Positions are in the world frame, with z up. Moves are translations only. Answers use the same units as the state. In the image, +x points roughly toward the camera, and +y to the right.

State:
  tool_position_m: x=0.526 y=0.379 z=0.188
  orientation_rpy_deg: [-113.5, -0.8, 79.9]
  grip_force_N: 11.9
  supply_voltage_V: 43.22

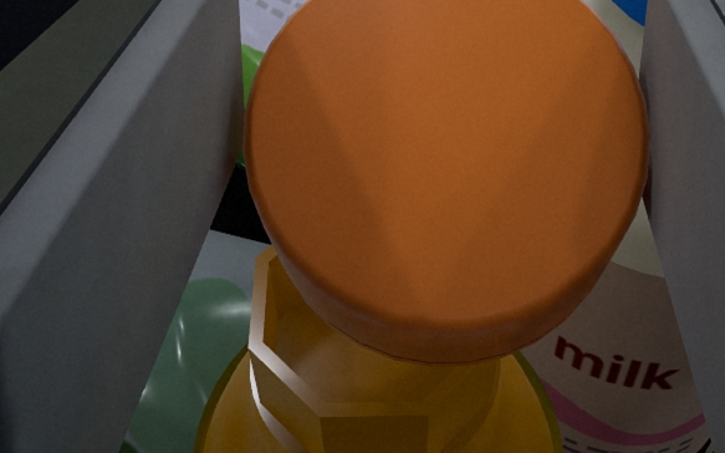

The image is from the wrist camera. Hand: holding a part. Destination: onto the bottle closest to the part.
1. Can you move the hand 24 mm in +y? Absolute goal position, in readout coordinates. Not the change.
x=0.526 y=0.403 z=0.188
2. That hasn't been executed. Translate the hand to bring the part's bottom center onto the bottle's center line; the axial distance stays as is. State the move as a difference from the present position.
x=0.001 y=-0.007 z=0.000
